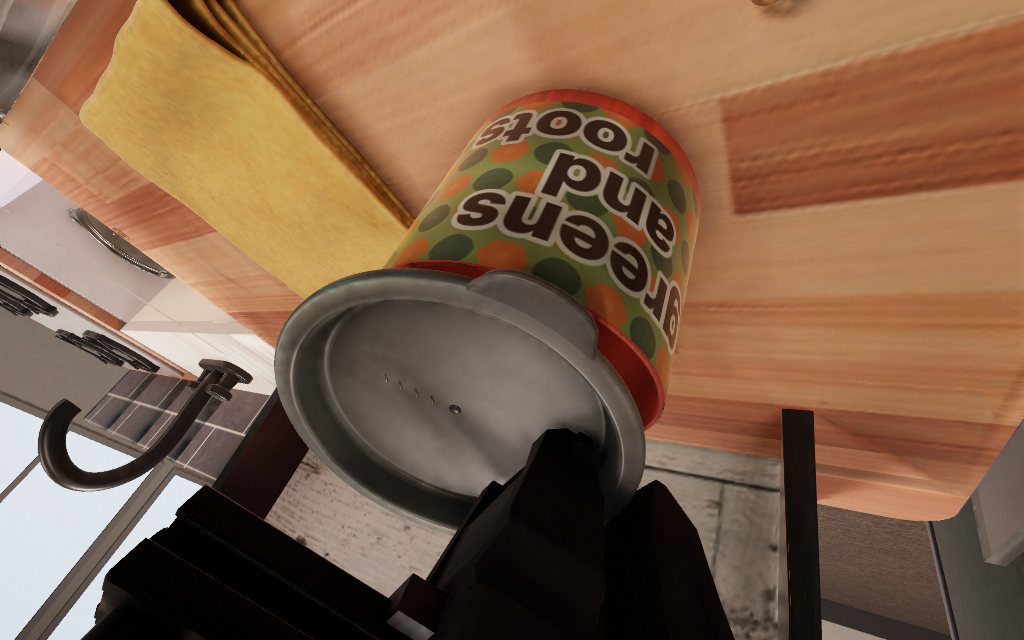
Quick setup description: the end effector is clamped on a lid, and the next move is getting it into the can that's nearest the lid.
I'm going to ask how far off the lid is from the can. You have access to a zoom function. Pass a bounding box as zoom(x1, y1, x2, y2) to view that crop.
zoom(230, 20, 800, 590)
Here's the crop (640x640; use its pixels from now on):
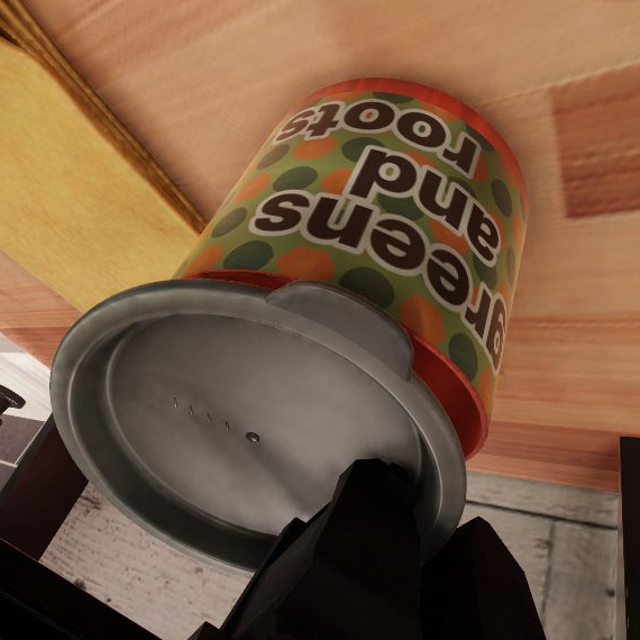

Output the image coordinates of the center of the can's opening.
[309, 393]

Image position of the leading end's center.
[258, 440]

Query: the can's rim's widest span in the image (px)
343 px

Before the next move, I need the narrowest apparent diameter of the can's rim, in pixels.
151 px

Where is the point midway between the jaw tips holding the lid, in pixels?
[392, 530]

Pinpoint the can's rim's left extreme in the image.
[157, 325]

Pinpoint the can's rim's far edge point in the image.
[284, 441]

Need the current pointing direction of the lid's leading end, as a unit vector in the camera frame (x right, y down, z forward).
[0.23, -0.57, 0.79]

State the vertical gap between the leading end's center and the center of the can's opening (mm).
13.0 mm

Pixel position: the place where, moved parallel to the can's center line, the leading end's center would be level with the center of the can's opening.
[288, 376]

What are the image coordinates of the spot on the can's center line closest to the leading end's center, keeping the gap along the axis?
[281, 456]

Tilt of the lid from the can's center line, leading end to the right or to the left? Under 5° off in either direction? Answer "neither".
neither

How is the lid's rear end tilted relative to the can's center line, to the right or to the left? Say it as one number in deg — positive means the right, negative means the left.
2

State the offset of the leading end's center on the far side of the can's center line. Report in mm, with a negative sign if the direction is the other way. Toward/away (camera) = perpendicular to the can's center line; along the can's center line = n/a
-2.8

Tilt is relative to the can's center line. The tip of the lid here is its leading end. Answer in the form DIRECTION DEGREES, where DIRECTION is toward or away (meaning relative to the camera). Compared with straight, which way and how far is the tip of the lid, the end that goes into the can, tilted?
away 21

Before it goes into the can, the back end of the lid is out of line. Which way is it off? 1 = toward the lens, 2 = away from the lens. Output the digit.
1
